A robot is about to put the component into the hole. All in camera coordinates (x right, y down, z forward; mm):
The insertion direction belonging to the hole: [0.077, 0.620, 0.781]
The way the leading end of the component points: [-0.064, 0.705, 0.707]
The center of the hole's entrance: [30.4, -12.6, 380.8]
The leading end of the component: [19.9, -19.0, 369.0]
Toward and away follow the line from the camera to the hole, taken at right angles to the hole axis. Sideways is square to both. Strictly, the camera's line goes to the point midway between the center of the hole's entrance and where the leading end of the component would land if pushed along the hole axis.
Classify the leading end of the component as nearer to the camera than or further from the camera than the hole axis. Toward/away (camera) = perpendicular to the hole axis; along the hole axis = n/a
Nearer
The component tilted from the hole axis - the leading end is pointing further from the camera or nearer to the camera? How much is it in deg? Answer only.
Nearer, 7°
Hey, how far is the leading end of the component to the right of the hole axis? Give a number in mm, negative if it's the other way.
-9.4
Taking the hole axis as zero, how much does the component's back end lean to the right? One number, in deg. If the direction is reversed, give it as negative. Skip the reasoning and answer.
8
